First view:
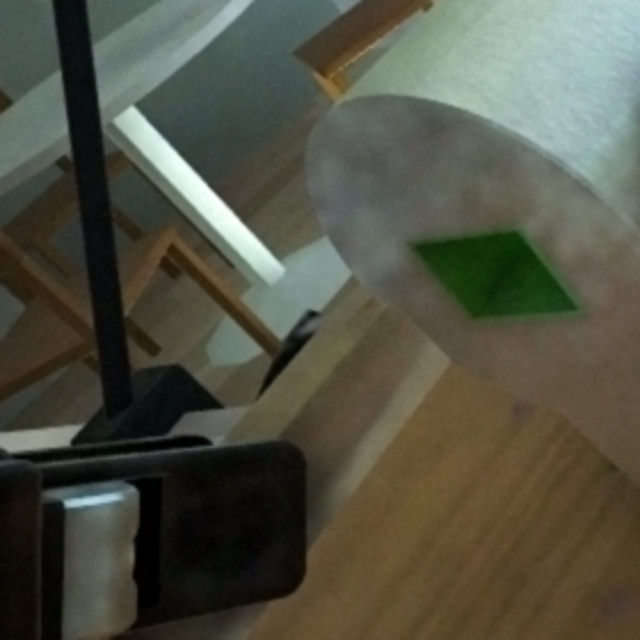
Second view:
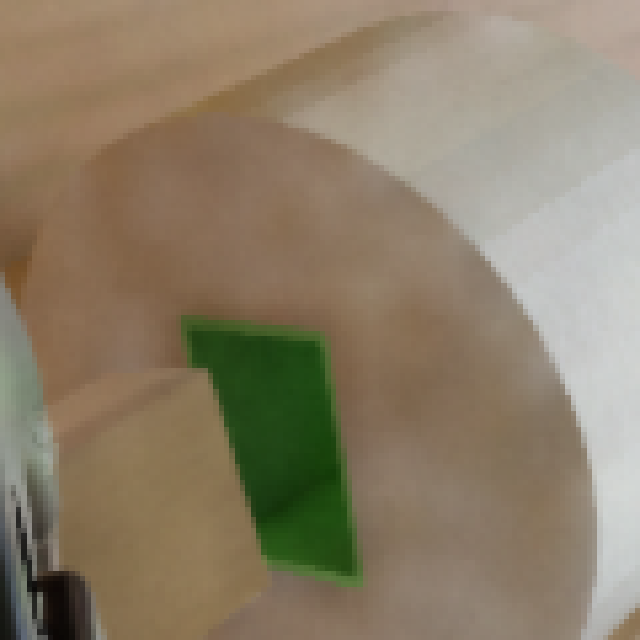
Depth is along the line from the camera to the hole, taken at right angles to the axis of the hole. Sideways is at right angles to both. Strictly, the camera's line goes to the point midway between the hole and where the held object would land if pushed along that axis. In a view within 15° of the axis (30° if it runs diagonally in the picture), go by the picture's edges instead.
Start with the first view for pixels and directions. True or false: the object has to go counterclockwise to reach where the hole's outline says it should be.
False.
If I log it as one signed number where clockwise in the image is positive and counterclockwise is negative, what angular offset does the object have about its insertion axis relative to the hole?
-8°
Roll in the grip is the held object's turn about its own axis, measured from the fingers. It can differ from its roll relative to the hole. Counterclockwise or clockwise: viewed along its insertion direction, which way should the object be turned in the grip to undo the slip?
It should be turned clockwise in the grip.
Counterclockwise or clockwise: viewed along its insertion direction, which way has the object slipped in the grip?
It has slipped counterclockwise in the grip.
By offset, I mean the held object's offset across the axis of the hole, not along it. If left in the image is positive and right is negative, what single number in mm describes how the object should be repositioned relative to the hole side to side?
-8 mm
